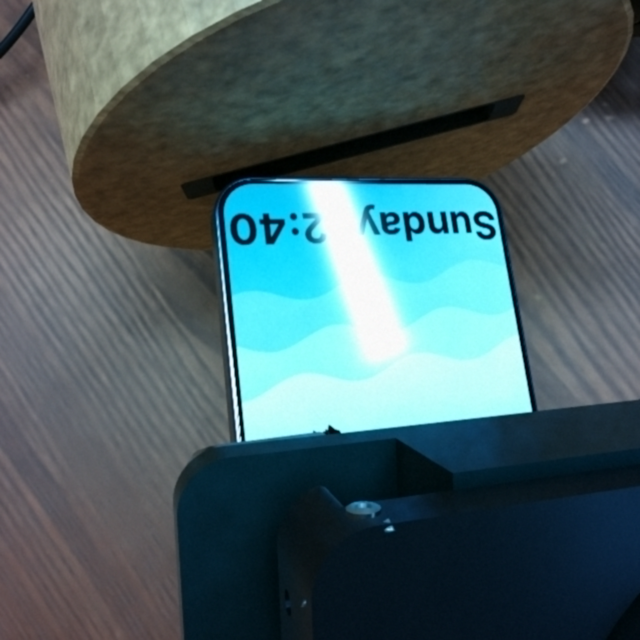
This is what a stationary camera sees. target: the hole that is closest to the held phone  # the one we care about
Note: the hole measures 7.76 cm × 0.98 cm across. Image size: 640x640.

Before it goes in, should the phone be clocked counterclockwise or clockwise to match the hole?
counterclockwise

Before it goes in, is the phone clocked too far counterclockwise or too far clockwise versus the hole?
clockwise

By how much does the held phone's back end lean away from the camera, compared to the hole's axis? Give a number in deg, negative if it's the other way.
-2

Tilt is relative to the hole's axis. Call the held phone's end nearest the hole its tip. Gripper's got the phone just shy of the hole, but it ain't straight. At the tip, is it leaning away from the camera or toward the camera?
Away

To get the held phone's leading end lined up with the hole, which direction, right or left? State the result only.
Right

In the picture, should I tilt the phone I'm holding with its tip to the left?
Yes

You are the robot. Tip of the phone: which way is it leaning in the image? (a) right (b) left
a

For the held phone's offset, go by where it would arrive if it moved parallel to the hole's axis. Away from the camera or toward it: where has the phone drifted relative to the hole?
Toward it

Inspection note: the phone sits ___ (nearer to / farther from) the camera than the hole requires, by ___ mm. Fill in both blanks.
Nearer to, 7.6 mm

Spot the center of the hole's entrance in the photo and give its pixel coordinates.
[353, 147]

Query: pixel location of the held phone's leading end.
[357, 182]

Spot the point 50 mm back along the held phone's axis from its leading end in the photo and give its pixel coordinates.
[384, 376]

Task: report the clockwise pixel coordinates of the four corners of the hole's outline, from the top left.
[210, 177], [496, 102], [488, 119], [216, 191]

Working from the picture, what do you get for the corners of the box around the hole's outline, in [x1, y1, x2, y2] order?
[210, 102, 496, 191]

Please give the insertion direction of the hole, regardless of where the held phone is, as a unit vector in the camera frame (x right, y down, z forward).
[-0.26, -0.95, 0.19]

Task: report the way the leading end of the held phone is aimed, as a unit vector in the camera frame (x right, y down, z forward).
[-0.12, -0.97, 0.21]

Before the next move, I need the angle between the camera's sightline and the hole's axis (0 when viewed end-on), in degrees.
67 degrees

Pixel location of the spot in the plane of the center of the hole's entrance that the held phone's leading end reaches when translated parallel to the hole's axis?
[344, 138]

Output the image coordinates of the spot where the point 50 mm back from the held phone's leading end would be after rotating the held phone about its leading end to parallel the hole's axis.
[414, 371]
